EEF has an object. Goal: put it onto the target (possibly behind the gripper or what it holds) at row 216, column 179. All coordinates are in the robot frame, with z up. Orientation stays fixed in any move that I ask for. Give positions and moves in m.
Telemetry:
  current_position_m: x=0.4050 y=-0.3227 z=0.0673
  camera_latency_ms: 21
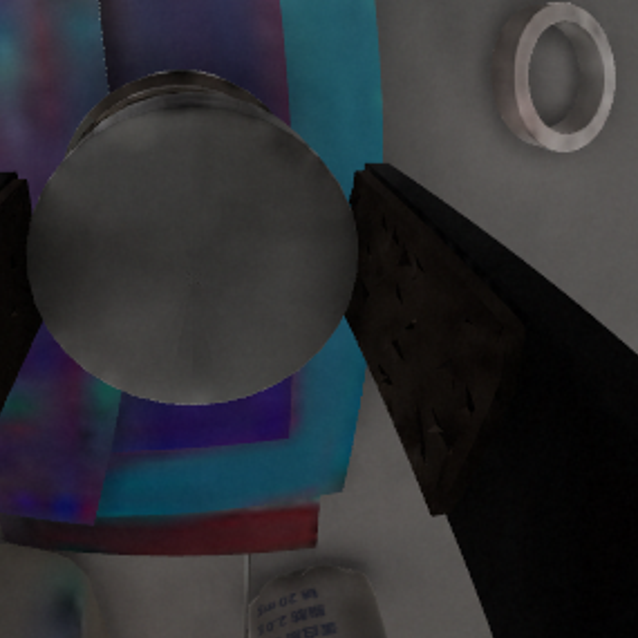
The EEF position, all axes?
x=0.4050 y=-0.3227 z=0.0673
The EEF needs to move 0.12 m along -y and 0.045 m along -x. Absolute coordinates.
x=0.3600 y=-0.4427 z=0.0673
